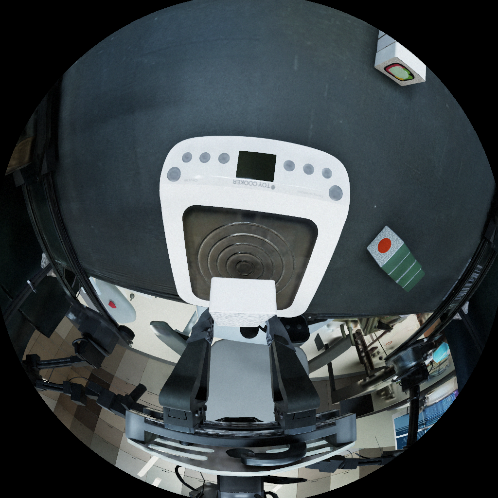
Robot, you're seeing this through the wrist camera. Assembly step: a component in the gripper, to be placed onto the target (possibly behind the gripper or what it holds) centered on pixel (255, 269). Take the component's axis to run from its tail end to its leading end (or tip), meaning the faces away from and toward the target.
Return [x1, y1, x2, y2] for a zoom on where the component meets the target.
[110, 90, 420, 400]
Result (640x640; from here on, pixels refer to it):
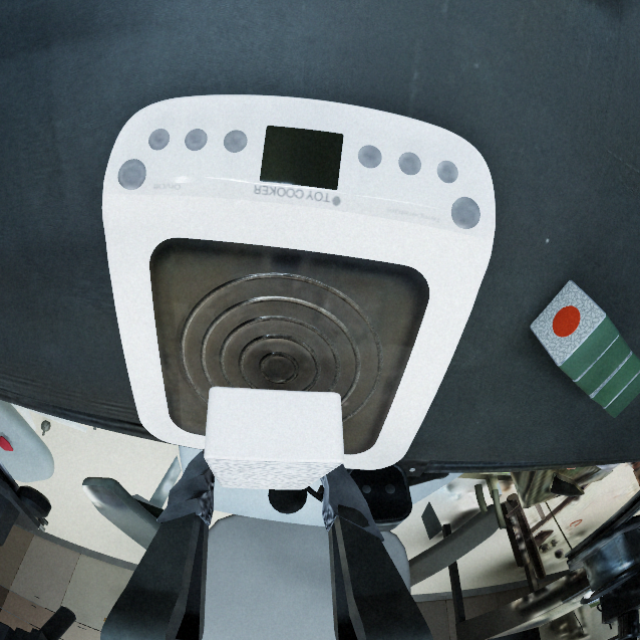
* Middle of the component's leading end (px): (268, 422)
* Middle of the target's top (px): (300, 370)
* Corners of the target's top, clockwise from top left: (143, 196), (496, 243), (396, 473), (173, 445)
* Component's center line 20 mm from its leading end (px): (267, 476)
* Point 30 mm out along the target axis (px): (296, 420)
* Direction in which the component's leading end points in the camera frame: [0.00, -0.86, 0.52]
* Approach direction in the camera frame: [0.08, -0.55, 0.83]
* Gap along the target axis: 35.4 mm
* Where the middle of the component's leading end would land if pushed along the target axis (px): (277, 362)
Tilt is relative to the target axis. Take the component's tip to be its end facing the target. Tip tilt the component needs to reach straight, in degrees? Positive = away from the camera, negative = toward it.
+25°
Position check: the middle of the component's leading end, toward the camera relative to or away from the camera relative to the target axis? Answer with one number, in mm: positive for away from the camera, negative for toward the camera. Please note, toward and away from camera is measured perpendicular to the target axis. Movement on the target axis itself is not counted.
-2.9
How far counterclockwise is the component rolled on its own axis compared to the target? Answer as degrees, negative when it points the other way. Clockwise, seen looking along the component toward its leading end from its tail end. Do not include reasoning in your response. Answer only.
-2
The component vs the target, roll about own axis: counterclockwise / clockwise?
Clockwise
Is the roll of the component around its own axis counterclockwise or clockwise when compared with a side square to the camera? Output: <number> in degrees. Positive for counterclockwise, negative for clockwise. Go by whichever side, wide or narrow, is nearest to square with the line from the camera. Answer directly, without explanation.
-4
